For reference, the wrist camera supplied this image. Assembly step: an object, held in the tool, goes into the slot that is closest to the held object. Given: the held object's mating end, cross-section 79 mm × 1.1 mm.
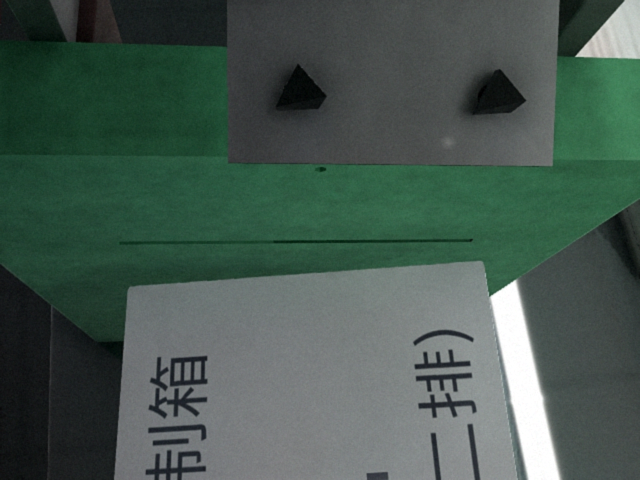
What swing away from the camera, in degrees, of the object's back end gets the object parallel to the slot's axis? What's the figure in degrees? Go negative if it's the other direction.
+5

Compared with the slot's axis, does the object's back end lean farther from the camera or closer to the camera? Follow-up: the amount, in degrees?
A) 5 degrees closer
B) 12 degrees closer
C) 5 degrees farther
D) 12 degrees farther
A

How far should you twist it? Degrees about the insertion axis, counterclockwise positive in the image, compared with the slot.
-11

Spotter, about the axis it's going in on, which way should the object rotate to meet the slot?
Clockwise

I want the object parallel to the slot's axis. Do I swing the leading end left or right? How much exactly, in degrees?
0 degrees

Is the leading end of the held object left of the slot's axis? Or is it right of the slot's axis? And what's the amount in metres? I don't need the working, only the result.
0.000 m

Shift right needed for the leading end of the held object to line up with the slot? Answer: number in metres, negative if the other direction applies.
0.000

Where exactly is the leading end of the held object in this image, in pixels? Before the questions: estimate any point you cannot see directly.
(303, 273)

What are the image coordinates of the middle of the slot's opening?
(300, 241)

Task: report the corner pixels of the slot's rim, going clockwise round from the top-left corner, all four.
(116, 241), (473, 239), (470, 242), (118, 244)

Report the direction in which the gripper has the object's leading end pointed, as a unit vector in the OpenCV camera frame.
[-0.05, -0.92, 0.39]

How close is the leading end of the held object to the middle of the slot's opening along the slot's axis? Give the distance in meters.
0.007 m

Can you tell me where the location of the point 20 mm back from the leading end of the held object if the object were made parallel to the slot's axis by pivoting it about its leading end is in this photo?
(306, 364)

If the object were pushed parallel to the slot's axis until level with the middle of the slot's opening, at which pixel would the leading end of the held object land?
(302, 241)
